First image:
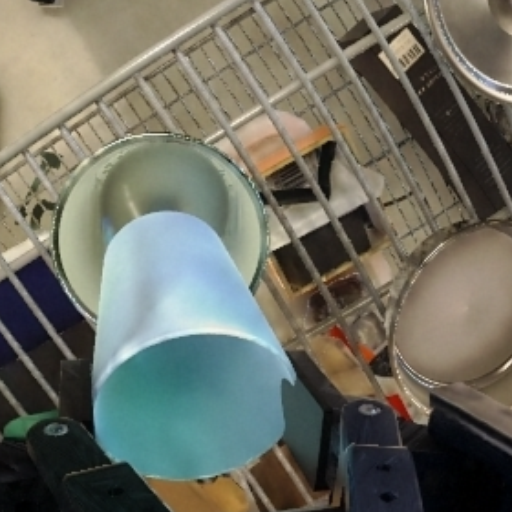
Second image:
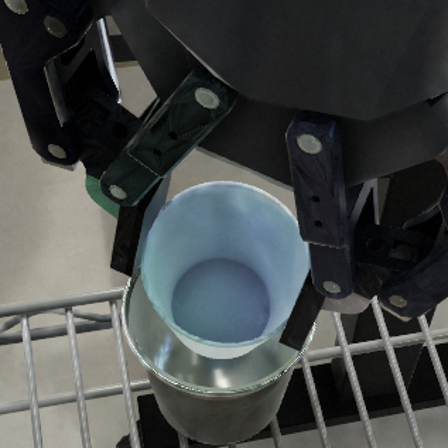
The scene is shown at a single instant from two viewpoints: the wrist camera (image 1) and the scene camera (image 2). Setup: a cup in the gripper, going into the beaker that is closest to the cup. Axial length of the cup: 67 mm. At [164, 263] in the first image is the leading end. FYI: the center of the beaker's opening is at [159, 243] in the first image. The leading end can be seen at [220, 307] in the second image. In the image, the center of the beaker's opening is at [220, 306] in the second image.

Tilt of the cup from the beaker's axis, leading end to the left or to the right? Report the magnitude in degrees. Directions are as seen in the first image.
left, 10 degrees

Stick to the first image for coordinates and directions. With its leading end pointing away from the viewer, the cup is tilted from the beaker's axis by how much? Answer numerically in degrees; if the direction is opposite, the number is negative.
-15

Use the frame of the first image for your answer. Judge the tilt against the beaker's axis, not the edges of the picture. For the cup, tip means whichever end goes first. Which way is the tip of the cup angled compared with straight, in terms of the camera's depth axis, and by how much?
Toward the camera, 15°

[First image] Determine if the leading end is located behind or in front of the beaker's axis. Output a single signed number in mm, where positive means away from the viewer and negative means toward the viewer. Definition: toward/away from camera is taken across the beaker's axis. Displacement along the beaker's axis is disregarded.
+4.2

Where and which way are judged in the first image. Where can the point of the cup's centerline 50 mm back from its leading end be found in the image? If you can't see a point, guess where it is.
[186, 365]

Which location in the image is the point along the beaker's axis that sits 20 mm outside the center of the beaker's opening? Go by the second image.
[220, 278]

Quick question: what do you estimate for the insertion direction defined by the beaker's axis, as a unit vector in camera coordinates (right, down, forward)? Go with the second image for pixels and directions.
[-0.10, 0.50, 0.86]

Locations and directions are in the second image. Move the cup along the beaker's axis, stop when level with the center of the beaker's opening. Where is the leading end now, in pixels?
[220, 317]

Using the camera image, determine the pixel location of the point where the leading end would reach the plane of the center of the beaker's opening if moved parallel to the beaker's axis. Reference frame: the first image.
[165, 256]

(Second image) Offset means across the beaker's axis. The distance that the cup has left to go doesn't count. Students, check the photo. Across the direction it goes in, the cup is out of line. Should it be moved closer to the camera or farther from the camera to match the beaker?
Farther

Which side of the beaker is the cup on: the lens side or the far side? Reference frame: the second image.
the lens side
